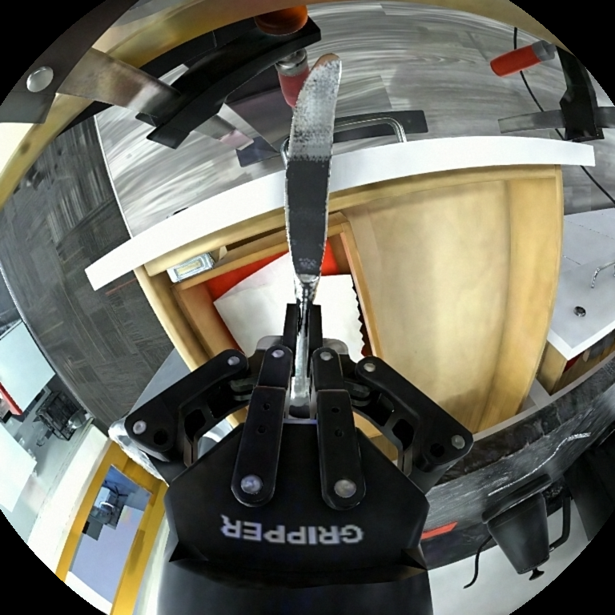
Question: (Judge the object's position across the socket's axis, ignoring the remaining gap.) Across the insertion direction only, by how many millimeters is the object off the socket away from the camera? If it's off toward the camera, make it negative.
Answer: -2.7 mm

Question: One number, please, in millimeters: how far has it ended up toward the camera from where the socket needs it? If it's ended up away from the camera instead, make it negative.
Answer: +2.7 mm

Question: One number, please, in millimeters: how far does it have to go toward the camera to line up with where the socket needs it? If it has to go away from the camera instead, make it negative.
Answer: -2.7 mm

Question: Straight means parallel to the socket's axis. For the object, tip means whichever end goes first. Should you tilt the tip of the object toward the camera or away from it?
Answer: toward

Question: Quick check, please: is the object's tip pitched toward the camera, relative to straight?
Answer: No

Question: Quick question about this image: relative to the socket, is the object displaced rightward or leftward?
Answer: It's displaced leftward.
